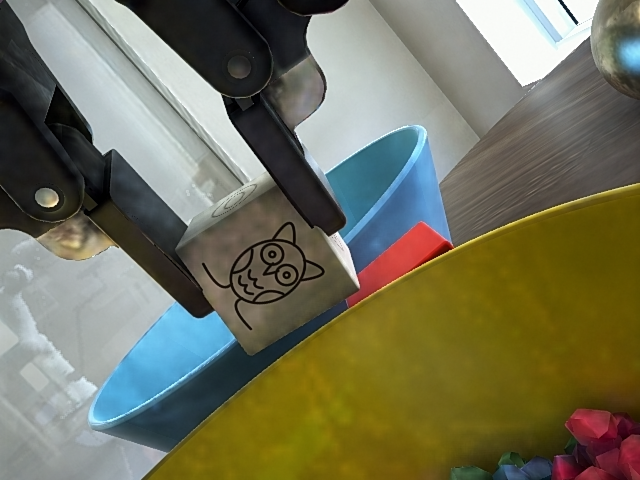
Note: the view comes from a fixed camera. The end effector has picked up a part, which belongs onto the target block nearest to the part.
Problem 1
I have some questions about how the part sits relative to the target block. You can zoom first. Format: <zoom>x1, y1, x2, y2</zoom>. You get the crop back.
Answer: <zoom>120, 100, 500, 480</zoom>
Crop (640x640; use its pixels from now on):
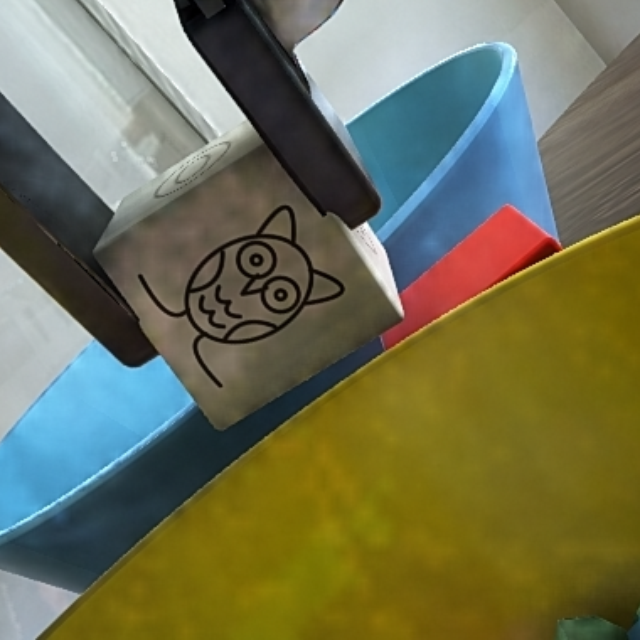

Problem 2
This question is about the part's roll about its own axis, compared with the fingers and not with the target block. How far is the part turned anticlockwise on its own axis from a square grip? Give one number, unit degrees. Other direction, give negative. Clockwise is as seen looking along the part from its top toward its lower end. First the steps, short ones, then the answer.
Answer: Across its lower end, its midline runs from [224, 390] to [397, 284]
Square in the fingers, that would run from [224, 388] to [397, 285]
So it's rolled about 2° anticlockwise
Final answer: 2

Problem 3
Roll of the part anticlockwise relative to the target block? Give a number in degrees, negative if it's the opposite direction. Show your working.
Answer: Across its lower end, its midline runs from [224, 390] to [397, 284]
Matched to the target block, that would run from [224, 392] to [396, 282]
So it's rolled about 4° clockwise
Final answer: -4

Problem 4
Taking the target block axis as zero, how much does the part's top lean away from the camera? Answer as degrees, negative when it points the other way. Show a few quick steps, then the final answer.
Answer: If it were straight, the part would be seen about 77° from end-on
It's seen about 72° from end-on
Its top leans 77 - 72 = 5° nearer to the camera, so its lower end points further from the camera
Final answer: -5

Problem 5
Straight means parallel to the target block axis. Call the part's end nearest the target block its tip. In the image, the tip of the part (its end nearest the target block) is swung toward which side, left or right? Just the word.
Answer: left

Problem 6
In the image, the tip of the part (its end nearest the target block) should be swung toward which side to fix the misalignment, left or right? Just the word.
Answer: right

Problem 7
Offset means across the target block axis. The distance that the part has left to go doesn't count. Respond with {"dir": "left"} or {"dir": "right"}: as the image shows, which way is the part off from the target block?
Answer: {"dir": "left"}

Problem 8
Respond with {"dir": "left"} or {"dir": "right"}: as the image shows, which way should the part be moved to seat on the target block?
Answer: {"dir": "right"}
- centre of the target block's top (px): [452, 279]
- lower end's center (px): [309, 337]
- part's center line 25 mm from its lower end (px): [212, 196]
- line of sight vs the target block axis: 74°
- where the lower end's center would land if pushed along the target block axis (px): [347, 379]
